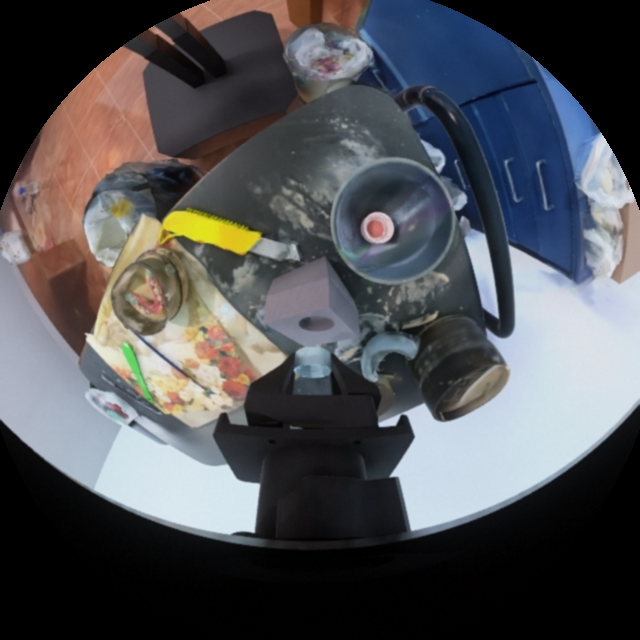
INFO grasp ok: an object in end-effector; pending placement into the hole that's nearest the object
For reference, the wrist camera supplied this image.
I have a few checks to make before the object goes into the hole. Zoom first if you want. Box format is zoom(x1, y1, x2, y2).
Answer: zoom(280, 290, 390, 400)
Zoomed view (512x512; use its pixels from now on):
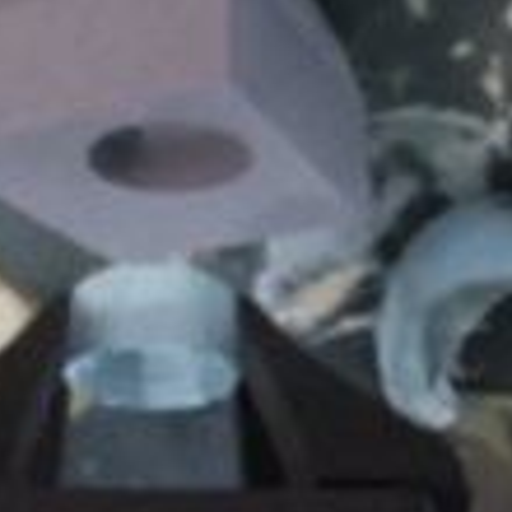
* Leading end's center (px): [153, 298]
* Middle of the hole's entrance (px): [170, 160]
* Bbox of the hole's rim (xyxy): [86, 122, 254, 192]
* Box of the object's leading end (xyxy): [72, 260, 233, 331]
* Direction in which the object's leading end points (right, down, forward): [-0.01, -0.83, 0.56]
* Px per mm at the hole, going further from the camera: 2.1
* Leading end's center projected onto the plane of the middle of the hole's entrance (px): [155, 147]

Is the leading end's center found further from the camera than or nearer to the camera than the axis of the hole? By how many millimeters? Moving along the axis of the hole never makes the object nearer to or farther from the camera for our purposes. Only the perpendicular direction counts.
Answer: Hard to tell from this view: probably between 8.0 mm nearer and 2.0 mm further. A closer look or another angle would help.

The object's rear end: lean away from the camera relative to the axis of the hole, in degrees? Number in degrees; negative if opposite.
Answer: -9
